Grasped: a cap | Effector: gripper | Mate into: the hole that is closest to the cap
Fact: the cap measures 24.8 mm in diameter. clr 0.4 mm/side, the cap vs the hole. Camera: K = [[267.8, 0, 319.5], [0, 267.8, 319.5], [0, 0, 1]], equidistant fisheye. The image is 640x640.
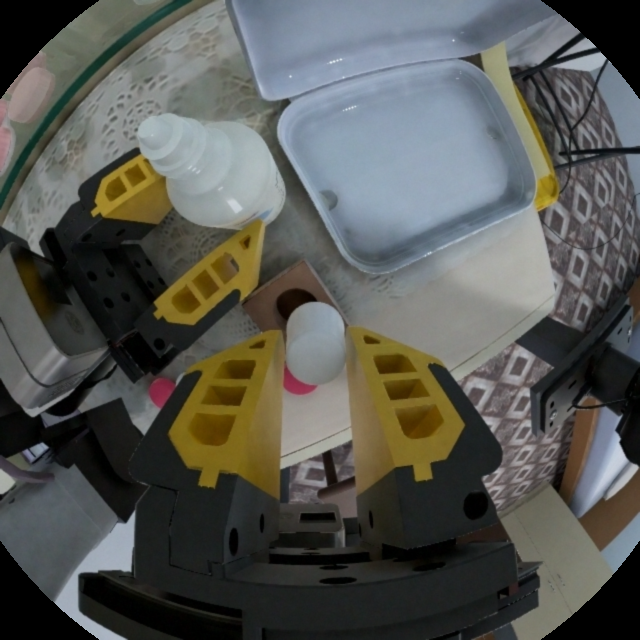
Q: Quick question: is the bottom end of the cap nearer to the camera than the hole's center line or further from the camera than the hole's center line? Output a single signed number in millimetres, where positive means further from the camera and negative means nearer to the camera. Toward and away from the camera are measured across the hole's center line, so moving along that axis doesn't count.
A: -1
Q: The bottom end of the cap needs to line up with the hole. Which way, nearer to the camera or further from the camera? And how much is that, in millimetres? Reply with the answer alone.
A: further, 1 mm
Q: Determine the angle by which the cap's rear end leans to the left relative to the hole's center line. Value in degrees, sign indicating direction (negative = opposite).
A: 1
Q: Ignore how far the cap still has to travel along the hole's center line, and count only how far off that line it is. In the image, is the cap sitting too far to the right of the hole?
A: Yes
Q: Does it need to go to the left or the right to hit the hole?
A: left
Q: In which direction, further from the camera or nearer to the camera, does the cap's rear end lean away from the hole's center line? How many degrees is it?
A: nearer, 1 degree
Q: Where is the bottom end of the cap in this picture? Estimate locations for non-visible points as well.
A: [315, 329]
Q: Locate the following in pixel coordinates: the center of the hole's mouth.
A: [296, 311]
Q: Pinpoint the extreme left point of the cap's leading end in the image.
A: [286, 328]
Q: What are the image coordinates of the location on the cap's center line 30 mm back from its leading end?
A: [315, 359]
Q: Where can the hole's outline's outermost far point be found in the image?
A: [295, 333]
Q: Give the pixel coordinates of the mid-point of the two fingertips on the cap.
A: [315, 339]
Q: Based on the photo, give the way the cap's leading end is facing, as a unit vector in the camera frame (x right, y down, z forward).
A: [-0.02, -0.29, 0.96]
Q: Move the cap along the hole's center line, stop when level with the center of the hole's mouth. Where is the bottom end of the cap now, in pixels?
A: [313, 310]
